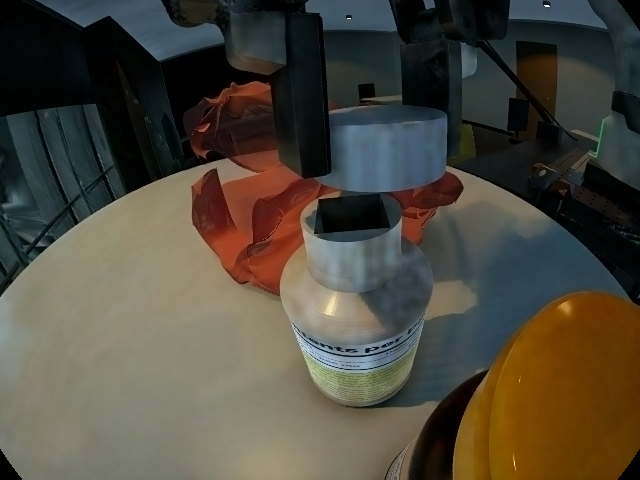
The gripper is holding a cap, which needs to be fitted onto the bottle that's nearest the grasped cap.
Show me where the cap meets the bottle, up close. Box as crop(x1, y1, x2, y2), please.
crop(250, 80, 530, 360)
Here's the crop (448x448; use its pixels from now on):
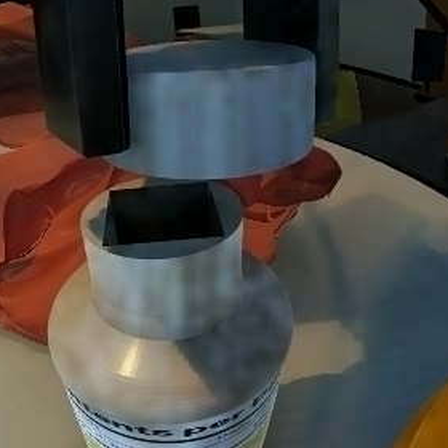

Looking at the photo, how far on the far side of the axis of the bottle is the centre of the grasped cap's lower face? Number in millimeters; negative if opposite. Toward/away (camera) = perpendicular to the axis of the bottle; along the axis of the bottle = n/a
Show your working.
Lower end at [205, 135], bottle at [161, 210]
Gap along the axis ≈ 12.8 mm
Pushed straight on, it lands at [208, 196]
Its miss has a component of 12.0 px farther from the camera
Scale that way ≈ 2.52 px/mm
Offset = 12.0 / 2.52 = 4.8 mm
So: 4.8

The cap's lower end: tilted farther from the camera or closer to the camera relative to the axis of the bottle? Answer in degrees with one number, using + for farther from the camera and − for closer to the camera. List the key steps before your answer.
Lower end at [205, 135]
10 mm back along its center line: [202, 82]
If it were straight, that would be at [202, 82]
The difference has a component of 0.3 px farther from the camera
At about 1.3 px/mm, that's 0.3 / 1.3 = 0.2 mm
Its tail end leans asin(0.2 / 10) = 1° that way, so its lower end points closer to the camera
So: -1

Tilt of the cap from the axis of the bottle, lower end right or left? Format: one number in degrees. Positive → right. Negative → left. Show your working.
Lower end at [205, 135]
10 mm back along its center line: [202, 82]
If it were straight, that would be at [202, 82]
The difference has a component of 0.3 px left
At about 5.68 px/mm, that's 0.3 / 5.68 = 0.1 mm
Its tail end leans asin(0.1 / 10) = 1° that way, so its lower end points right
So: 1
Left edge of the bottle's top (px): [80, 215]
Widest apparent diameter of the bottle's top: 163 px
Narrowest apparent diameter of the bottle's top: 84 px
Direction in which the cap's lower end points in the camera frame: [0.14, 0.82, 0.56]
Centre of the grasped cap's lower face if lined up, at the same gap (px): [154, 147]
